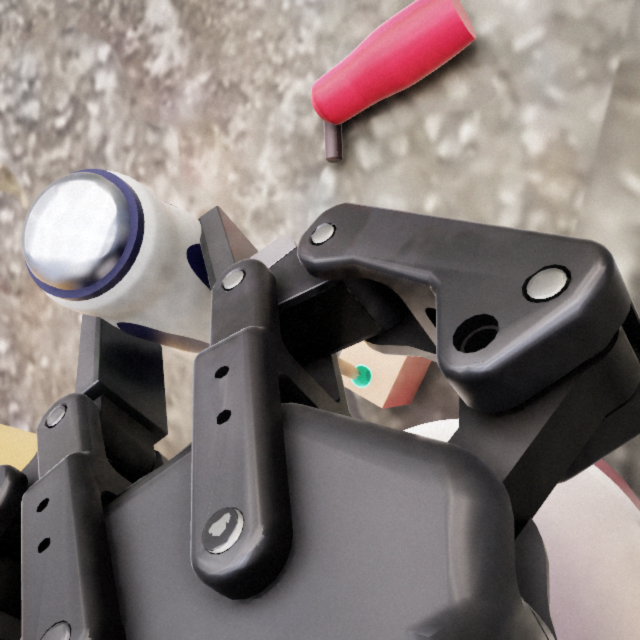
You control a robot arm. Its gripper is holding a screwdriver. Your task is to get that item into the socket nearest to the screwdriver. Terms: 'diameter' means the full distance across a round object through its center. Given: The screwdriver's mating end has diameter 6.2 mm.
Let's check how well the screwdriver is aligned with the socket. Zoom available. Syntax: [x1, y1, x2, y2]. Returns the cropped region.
[310, 320, 410, 420]
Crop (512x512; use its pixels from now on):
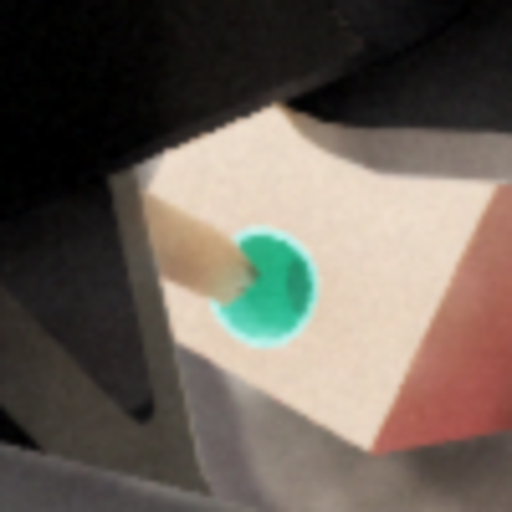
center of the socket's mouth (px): (263, 287)
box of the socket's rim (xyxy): [215, 234, 312, 340]
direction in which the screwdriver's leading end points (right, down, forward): [0.32, 0.21, 0.92]
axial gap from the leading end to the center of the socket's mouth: 2 mm
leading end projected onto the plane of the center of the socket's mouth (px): (254, 282)
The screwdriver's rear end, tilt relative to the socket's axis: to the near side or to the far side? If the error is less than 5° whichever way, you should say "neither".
near side
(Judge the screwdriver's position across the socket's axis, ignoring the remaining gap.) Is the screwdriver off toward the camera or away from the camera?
away from the camera
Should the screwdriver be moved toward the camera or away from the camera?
toward the camera
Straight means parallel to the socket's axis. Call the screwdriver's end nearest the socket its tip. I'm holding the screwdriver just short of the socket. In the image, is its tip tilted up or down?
Down
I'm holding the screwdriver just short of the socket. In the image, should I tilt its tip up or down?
Up
